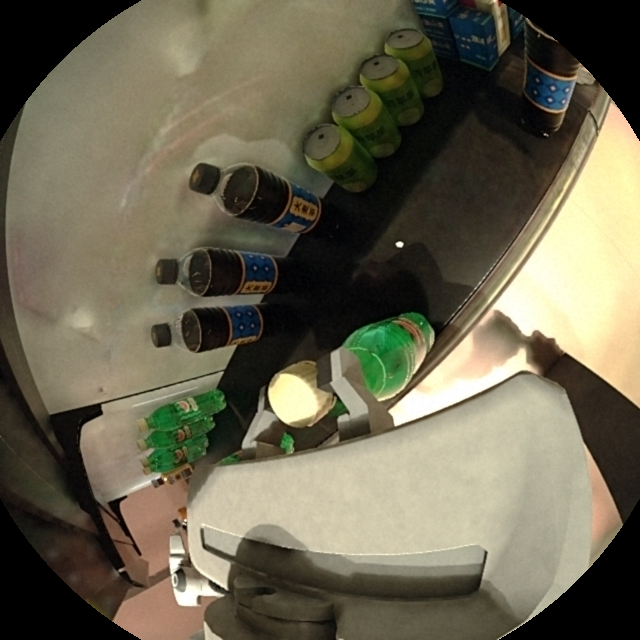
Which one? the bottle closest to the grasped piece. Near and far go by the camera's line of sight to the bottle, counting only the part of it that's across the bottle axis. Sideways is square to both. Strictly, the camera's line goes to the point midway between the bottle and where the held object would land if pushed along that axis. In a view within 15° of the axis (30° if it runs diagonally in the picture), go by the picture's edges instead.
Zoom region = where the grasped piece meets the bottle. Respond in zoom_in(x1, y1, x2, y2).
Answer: zoom_in(270, 310, 400, 440)
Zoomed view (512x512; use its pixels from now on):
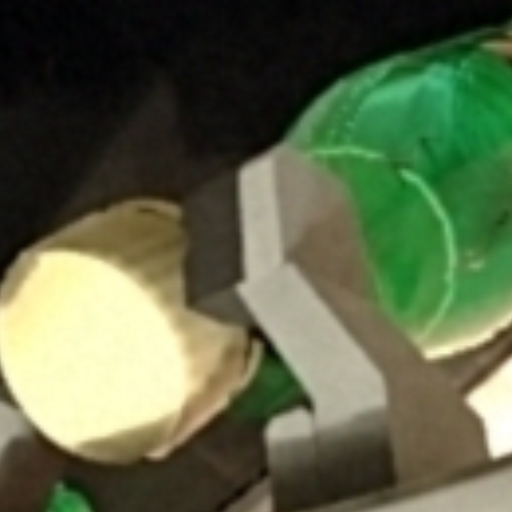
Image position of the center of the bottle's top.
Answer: [226, 339]
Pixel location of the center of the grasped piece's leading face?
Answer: [162, 307]
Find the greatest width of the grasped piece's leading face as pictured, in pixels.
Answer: 224 px
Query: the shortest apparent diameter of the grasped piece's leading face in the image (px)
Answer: 174 px
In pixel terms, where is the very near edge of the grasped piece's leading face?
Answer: [241, 257]
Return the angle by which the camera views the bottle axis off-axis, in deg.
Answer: 38 deg
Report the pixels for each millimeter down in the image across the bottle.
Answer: 7.0
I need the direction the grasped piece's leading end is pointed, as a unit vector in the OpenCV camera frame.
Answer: [0.50, -0.13, 0.86]
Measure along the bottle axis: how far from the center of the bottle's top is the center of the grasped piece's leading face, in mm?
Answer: 8.7 mm
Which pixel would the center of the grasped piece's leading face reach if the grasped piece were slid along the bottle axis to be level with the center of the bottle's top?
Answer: [197, 288]
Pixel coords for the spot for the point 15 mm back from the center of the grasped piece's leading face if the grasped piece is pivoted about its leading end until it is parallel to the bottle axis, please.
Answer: [92, 345]
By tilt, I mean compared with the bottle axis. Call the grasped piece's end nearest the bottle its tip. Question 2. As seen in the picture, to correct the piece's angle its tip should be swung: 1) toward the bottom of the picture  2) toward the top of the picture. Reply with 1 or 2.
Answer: 1
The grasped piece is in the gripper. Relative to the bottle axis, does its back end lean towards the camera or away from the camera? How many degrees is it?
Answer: towards, 1 deg
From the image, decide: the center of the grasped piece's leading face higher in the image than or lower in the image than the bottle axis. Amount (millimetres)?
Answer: higher, 8.3 mm
